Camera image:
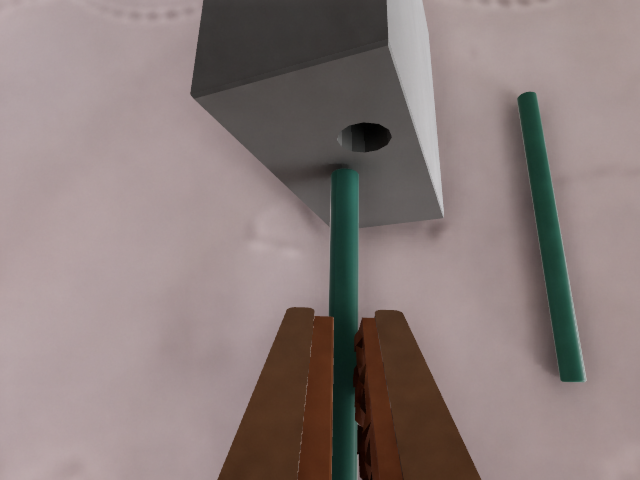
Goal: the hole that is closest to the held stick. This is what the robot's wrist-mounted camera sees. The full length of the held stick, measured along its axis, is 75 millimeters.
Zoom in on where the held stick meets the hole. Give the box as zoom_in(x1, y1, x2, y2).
zoom_in(190, 50, 490, 350)
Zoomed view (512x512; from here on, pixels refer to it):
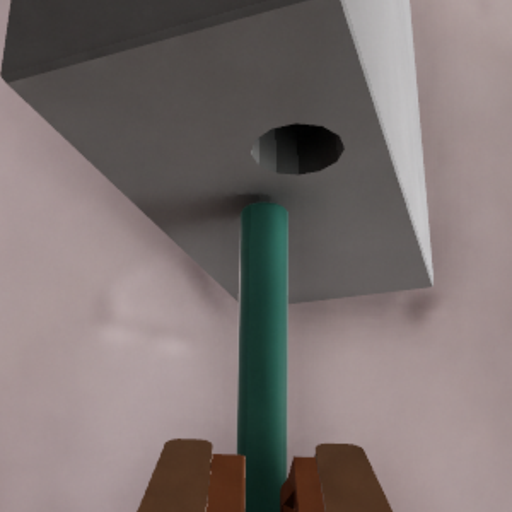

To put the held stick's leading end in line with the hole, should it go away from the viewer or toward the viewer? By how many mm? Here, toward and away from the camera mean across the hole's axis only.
9.4 mm toward

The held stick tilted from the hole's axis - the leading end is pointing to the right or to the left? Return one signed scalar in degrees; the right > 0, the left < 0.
1.0

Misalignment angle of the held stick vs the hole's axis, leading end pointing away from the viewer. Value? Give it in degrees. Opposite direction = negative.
-6.0

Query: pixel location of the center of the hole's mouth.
x=297, y=150

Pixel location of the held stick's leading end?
x=264, y=209

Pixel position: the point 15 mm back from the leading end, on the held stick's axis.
x=262, y=349

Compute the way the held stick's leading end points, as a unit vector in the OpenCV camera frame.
[0.02, -0.98, 0.22]

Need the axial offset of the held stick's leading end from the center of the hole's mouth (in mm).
1.1

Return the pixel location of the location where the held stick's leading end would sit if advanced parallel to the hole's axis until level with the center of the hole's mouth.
x=264, y=200

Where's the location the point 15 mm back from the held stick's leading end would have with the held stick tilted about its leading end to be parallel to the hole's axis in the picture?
x=264, y=345

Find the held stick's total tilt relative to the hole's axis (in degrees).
6.1
